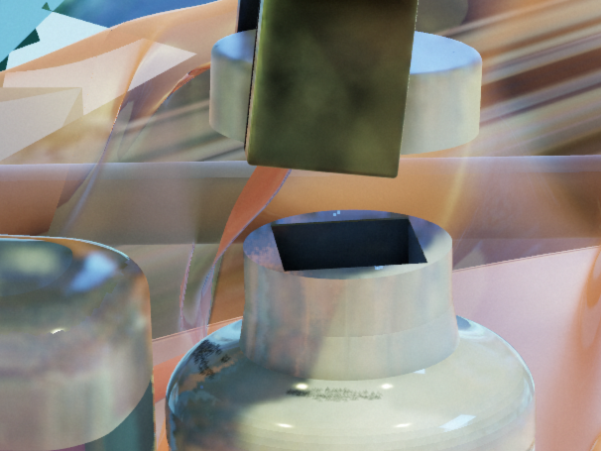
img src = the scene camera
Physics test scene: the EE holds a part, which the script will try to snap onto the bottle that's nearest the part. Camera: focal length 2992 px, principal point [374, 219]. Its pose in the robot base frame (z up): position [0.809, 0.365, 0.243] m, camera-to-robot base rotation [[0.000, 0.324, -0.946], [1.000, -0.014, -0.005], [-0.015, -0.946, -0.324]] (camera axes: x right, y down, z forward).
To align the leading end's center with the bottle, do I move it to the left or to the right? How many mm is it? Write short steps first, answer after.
Leading end at [344, 125], bottle at [347, 243]
Gap along the axis ≈ 18.4 mm
Pushed straight on, it lands at [346, 243]
Its miss has a component of 1.2 px to the left
Scale that way ≈ 6.75 px/mm
Offset = 1.2 / 6.75 = 0.2 mm
Final answer: right, 0.2 mm
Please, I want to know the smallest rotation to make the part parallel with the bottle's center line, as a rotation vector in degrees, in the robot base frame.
[3, 5, 0]
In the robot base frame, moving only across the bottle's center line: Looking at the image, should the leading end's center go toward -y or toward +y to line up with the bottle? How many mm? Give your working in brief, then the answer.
Move to the right ≈ 0.2 mm, along [-0.01, 1.00, 0.00]
Move away from the viewer ≈ 0.1 mm, along [-1.00, -0.01, 0.00]
y: 0.2 × 1.0 + 0.1 × -0.01 = 0.2 mm
Final answer: +y, 0.2 mm
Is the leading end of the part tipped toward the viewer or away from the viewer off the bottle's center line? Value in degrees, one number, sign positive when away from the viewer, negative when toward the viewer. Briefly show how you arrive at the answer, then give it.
If it were straight, the part would be seen about 73° from end-on
It's seen about 77° from end-on
Its upper end leans 77 - 73 = 4° away from the viewer, so its leading end points toward the viewer
Final answer: -4
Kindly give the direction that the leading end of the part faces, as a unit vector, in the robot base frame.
[0.08, -0.05, -1.00]
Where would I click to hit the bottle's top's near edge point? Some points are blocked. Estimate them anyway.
[348, 279]
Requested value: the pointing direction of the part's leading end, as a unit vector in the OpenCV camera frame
[-0.04, 0.97, 0.25]
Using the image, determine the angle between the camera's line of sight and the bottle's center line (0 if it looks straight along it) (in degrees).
71 degrees
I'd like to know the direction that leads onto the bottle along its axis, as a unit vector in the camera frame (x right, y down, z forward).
[0.01, 0.95, 0.32]
